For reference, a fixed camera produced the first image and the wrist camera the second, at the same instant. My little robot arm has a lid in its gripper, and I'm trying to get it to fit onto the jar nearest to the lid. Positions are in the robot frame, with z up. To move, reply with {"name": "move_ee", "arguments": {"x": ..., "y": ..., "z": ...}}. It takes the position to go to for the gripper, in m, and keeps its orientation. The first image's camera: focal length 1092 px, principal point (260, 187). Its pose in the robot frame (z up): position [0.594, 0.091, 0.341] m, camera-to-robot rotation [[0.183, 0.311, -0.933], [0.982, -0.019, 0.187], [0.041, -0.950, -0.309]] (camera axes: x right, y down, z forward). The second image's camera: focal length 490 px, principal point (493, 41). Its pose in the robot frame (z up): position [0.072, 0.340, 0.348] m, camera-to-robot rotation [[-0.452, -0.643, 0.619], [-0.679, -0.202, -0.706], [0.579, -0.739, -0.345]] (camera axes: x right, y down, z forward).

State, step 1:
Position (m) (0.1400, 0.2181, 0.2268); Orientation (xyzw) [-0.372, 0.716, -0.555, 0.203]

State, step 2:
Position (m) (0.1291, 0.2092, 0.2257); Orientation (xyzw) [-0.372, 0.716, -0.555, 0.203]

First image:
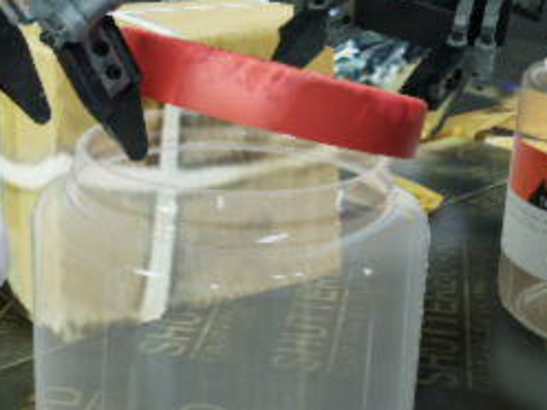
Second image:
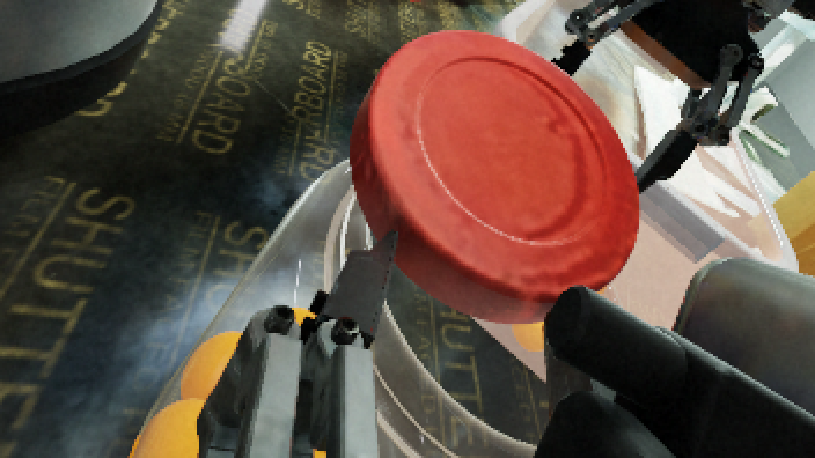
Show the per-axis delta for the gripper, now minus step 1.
(-0.0109, -0.0089, -0.0011)
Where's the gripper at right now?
(0.1291, 0.2092, 0.2257)
